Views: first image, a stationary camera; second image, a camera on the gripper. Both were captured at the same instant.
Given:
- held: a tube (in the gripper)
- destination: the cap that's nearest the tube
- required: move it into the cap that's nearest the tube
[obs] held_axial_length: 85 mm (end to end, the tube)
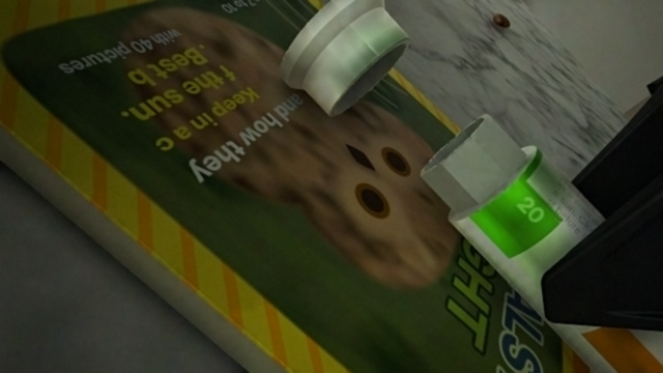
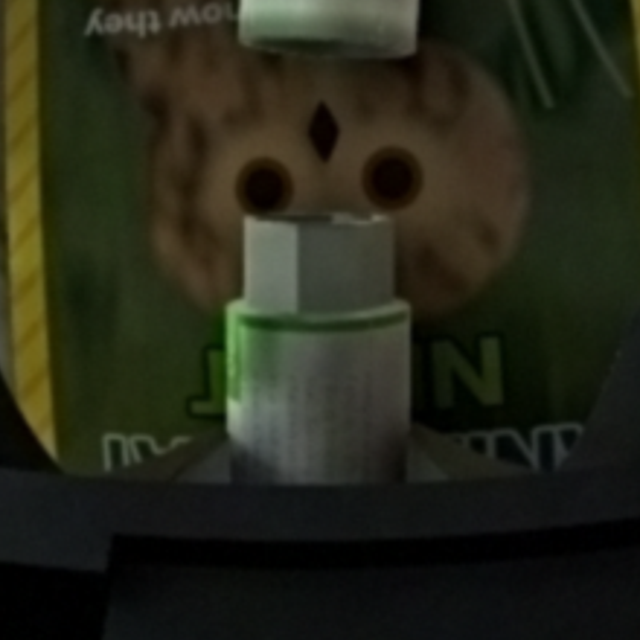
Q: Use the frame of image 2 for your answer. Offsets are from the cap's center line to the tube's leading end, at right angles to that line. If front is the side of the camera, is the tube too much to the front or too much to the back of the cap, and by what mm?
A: Too much to the front, 4 mm.
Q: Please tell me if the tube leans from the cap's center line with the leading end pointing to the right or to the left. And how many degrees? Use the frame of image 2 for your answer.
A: Left, 4 degrees
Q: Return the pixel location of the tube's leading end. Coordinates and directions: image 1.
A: (453, 144)
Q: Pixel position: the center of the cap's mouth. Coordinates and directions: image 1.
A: (370, 79)
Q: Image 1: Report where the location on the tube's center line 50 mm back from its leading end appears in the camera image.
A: (585, 283)
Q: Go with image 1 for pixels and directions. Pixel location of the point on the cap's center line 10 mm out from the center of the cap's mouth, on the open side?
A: (395, 107)
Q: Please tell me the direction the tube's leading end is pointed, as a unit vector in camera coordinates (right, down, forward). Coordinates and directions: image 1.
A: [-0.69, -0.72, -0.01]
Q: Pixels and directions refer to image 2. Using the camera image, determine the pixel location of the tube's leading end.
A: (317, 217)
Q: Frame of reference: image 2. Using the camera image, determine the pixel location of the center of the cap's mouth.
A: (326, 48)
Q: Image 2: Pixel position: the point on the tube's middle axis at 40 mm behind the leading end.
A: (317, 460)
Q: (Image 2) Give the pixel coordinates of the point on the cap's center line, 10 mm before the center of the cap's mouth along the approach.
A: (322, 109)
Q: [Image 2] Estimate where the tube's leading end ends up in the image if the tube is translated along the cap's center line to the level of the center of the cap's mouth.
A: (329, 45)
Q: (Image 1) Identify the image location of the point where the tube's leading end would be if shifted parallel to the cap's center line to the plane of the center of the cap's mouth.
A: (382, 67)
